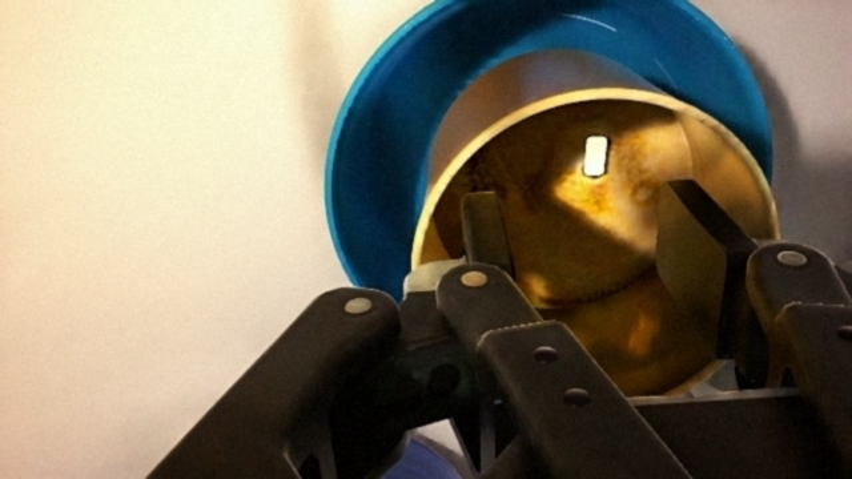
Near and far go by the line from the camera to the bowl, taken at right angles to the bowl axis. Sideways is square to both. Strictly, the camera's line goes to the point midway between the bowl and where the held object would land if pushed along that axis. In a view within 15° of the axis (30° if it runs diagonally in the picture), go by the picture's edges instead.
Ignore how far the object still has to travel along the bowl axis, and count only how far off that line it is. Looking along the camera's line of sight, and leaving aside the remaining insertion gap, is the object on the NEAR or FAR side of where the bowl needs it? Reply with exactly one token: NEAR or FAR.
NEAR
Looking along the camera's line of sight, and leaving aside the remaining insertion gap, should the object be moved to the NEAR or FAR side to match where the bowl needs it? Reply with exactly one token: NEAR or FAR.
FAR
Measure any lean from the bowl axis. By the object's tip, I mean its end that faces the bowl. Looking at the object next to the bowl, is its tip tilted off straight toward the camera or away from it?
Its tip is tilted off away from the camera.
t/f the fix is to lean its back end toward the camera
false
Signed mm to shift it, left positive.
3.4 mm
